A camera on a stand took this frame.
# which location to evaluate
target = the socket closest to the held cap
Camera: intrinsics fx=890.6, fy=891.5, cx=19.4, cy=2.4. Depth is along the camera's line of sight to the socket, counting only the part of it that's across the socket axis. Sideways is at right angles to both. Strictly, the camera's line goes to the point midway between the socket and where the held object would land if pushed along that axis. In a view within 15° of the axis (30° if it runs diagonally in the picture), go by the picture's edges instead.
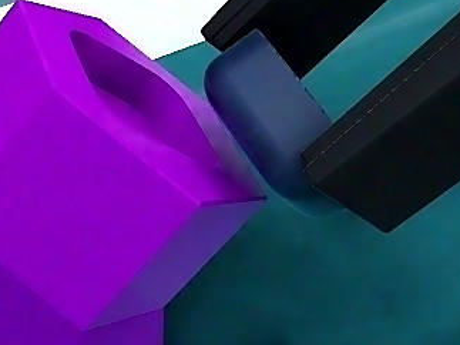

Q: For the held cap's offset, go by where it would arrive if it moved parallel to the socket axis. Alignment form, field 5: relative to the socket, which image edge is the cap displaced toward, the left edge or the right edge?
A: Right edge
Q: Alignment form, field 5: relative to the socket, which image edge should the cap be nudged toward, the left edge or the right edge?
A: Left edge
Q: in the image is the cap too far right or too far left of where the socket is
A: too far right
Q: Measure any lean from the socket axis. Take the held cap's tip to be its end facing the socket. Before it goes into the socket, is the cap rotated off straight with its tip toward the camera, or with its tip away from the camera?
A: It's rotated with its tip toward the camera.
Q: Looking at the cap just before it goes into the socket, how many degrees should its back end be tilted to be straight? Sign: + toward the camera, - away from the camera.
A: +11°
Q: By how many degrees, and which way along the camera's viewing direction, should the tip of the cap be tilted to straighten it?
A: 11° away from the camera
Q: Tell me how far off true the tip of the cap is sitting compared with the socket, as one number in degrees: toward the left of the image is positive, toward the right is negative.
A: 12°
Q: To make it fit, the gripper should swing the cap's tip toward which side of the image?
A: Right
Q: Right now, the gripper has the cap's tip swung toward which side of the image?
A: Left
